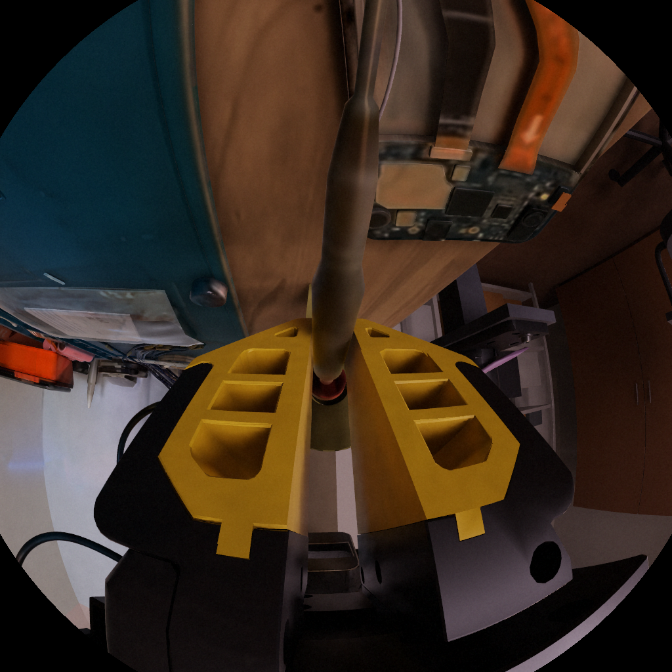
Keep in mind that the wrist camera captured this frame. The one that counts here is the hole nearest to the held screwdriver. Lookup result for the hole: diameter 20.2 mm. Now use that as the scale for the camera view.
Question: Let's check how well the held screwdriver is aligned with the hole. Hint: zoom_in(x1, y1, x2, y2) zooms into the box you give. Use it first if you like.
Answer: zoom_in(270, 310, 380, 420)
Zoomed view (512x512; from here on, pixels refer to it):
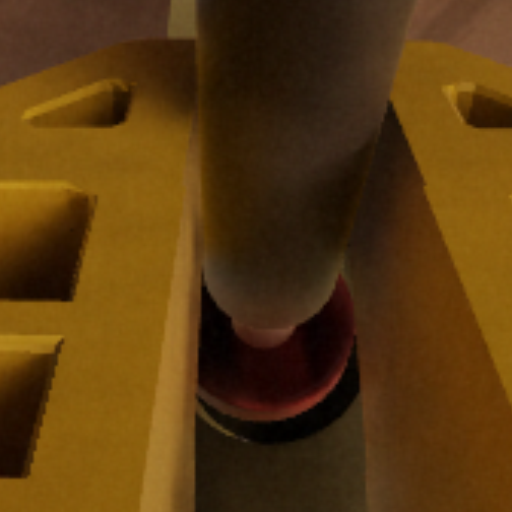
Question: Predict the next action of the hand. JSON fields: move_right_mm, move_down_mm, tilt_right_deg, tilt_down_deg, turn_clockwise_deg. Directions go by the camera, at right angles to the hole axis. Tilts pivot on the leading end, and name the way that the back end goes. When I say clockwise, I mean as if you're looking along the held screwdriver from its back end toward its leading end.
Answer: {"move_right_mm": 0.4, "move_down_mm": -0.3, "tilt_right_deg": -5, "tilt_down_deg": 10, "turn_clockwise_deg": 0}
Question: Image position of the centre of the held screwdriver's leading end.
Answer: (261, 337)
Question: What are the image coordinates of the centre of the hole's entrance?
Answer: (270, 342)
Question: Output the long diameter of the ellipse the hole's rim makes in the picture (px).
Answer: 205 px
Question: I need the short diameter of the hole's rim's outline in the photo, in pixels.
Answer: 200 px
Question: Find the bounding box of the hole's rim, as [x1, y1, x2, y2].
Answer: [168, 242, 373, 444]
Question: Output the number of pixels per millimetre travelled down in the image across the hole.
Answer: 10.0
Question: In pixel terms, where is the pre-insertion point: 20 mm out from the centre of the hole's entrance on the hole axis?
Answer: (256, 320)
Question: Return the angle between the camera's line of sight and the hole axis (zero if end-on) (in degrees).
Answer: 6°
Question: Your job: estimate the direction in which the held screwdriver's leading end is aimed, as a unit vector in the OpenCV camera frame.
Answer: [-0.07, 0.43, 0.90]
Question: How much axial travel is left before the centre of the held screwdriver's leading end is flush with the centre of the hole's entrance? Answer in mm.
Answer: Can't tell exactly when looking along the axis: about 5 to 18 mm. A look from the side would settle it.
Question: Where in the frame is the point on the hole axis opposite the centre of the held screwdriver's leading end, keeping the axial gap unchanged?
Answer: (265, 333)
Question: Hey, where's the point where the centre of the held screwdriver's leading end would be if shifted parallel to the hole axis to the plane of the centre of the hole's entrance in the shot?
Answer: (266, 345)
